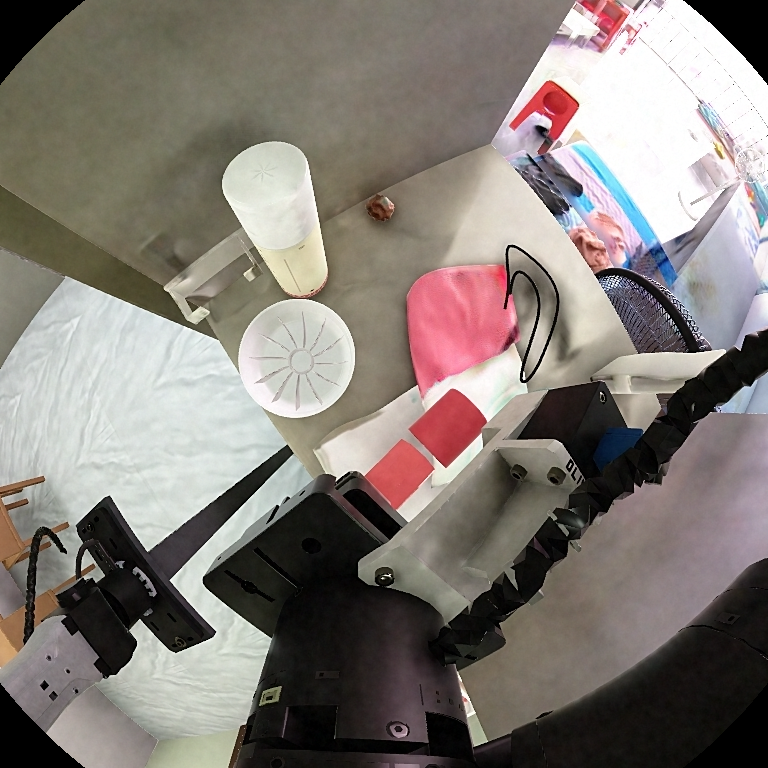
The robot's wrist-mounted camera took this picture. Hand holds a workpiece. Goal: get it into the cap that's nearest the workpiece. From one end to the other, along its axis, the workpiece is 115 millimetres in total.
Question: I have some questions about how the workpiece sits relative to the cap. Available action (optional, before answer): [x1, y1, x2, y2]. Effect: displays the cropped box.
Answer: [360, 410, 470, 520]
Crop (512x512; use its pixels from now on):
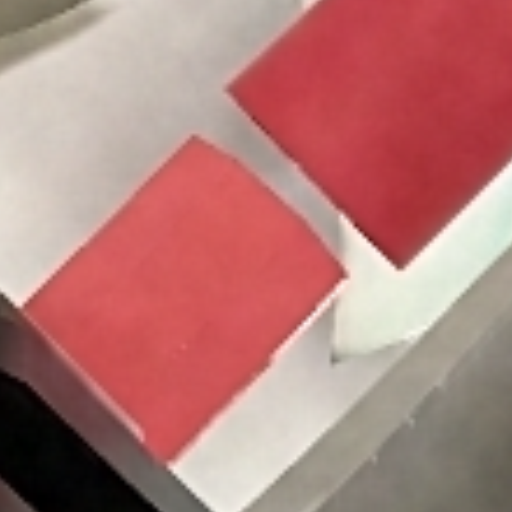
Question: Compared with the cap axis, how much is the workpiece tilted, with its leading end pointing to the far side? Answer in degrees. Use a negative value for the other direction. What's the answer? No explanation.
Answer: 11
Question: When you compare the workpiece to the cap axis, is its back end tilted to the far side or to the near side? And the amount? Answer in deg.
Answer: 11° to the near side
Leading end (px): [269, 212]
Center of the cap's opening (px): [311, 180]
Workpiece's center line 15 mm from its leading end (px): [187, 296]
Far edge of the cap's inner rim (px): [311, 180]
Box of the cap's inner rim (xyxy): [227, 93, 394, 266]
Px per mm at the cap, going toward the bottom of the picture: 7.6
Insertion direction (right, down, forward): [0.72, -0.69, 0.05]
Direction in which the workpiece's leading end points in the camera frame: [0.70, -0.67, 0.24]
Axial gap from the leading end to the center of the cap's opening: 6.7 mm
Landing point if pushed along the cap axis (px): [307, 176]
